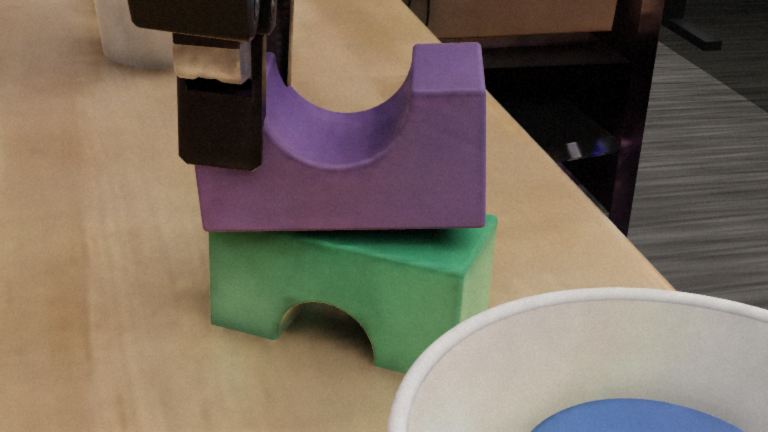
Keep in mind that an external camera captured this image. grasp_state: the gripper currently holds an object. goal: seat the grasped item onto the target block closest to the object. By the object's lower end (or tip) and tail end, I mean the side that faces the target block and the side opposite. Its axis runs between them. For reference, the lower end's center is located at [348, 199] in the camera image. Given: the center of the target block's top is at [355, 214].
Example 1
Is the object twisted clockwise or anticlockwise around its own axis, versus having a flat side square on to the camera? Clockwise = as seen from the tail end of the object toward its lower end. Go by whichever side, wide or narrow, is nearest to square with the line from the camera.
clockwise
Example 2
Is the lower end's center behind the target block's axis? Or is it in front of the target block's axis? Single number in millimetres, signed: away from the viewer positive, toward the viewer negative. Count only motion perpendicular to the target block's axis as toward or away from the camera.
-0.5
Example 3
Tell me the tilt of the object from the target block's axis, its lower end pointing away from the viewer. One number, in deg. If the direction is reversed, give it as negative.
0
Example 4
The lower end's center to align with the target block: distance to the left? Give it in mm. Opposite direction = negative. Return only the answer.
-2.1
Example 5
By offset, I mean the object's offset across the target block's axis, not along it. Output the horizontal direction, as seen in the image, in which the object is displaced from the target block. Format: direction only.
left
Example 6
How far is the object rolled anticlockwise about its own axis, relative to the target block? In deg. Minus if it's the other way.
17
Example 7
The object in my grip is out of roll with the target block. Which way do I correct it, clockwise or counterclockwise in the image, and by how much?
Clockwise, by 17°.
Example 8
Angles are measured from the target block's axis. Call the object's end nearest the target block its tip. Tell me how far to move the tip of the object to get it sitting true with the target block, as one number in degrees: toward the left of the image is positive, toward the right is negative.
5°
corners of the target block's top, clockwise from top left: [205, 215], [263, 165], [500, 213], [463, 273]
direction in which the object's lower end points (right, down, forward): [0.04, 0.88, 0.46]
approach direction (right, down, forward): [-0.05, 0.89, 0.46]
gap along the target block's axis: 4.9 mm
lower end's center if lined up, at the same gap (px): [355, 199]
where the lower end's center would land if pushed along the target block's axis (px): [347, 215]
